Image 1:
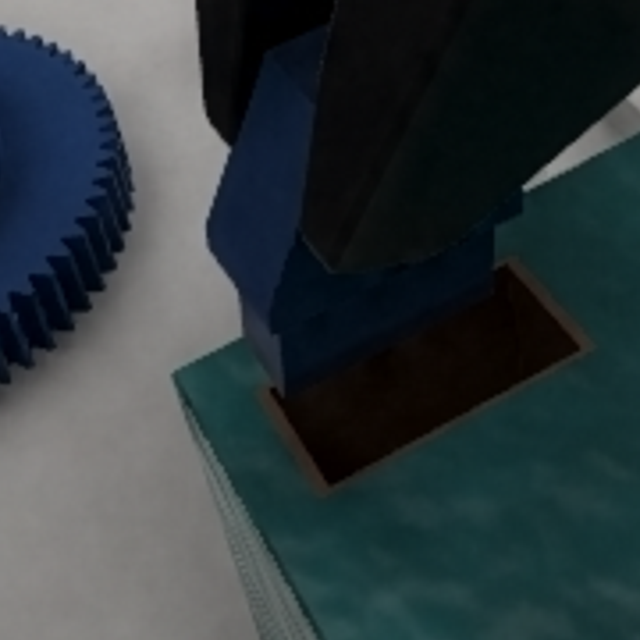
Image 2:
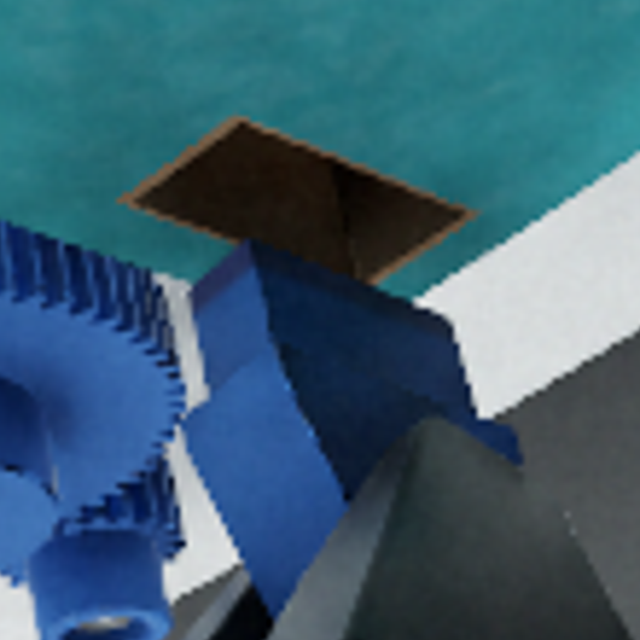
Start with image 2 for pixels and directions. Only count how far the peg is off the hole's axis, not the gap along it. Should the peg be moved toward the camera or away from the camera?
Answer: toward the camera
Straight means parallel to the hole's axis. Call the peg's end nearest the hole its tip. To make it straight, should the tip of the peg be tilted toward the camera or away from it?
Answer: The tip should be tilted 7° toward the camera.
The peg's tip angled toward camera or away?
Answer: away
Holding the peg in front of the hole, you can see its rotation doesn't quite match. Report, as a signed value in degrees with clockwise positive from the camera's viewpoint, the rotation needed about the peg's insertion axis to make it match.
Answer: +3 degrees
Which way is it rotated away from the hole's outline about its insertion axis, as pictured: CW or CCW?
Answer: CCW
